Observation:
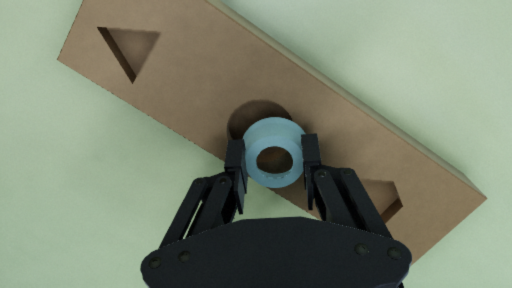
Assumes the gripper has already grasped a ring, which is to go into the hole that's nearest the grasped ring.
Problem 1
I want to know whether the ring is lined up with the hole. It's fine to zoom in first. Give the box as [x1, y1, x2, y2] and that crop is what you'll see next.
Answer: [180, 60, 370, 250]
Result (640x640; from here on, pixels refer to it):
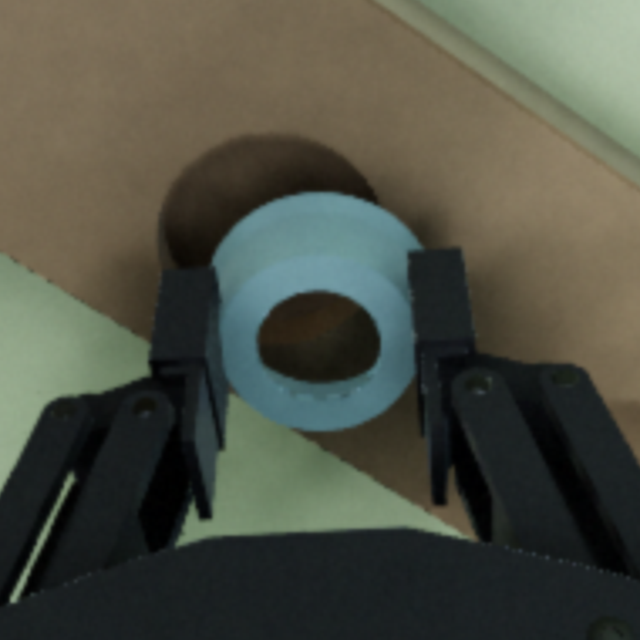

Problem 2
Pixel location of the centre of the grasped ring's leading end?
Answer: (320, 297)

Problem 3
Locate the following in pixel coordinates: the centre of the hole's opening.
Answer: (270, 243)

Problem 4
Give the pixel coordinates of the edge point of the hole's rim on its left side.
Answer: (156, 239)

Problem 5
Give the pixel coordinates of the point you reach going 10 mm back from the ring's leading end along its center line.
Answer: (319, 328)

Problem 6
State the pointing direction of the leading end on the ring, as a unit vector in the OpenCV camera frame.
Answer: [0.06, -0.44, 0.90]

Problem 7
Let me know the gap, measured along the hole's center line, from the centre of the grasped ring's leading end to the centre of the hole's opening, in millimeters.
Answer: 6.9

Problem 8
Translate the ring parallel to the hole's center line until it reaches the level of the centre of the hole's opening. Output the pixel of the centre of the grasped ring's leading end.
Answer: (319, 279)

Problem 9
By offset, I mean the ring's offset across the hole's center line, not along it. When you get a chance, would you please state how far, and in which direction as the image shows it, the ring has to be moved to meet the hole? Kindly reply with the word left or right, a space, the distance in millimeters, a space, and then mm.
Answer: left 8.0 mm

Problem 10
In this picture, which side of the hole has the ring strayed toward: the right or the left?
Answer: It has strayed toward the right.

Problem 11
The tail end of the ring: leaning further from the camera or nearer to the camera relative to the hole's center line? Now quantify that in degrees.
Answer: 2 degrees further

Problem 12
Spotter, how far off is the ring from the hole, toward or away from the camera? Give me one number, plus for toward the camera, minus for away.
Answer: -6.2 mm

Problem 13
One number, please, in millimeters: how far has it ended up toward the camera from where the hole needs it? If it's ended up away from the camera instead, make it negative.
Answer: -6.2 mm
